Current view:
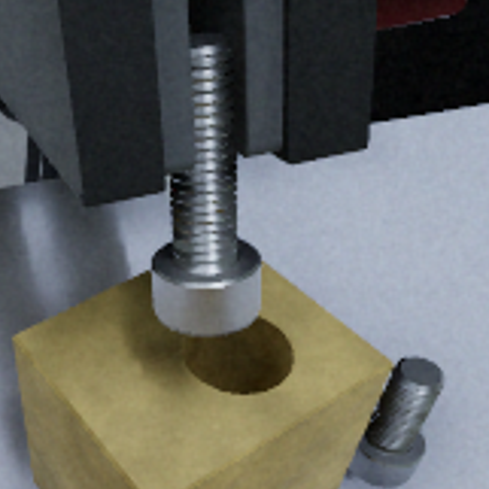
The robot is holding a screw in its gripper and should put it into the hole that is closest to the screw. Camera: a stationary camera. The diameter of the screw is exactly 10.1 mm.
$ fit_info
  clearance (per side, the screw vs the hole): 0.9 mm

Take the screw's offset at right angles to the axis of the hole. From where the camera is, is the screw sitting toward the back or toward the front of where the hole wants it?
front

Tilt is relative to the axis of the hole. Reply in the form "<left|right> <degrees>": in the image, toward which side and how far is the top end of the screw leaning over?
left 8

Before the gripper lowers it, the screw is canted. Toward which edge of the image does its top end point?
Left

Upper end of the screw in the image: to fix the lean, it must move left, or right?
right

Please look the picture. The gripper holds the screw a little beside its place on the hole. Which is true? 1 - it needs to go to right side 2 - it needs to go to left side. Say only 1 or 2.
1

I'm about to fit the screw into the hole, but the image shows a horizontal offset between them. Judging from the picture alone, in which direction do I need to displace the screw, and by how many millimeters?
Right, 3.6 mm.

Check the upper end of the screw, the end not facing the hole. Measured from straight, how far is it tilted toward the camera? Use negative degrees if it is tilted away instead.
-12°
